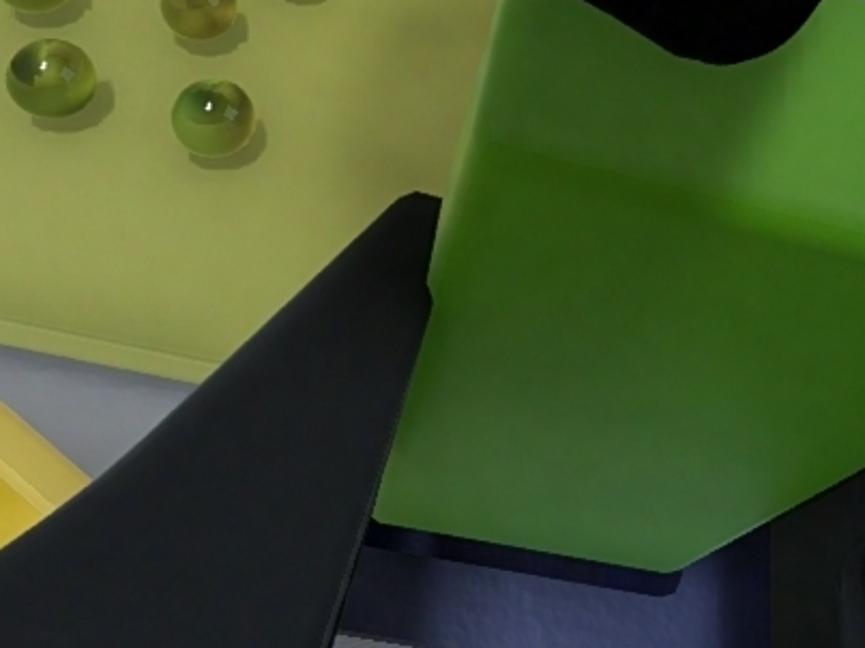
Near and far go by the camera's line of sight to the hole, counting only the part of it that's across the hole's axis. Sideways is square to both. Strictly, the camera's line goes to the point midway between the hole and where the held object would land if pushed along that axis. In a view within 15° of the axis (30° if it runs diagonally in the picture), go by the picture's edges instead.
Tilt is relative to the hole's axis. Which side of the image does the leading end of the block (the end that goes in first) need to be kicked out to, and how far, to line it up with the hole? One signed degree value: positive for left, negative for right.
-3°
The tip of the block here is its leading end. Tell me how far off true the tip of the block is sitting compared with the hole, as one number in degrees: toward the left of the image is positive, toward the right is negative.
3°
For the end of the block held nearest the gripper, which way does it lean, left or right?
right
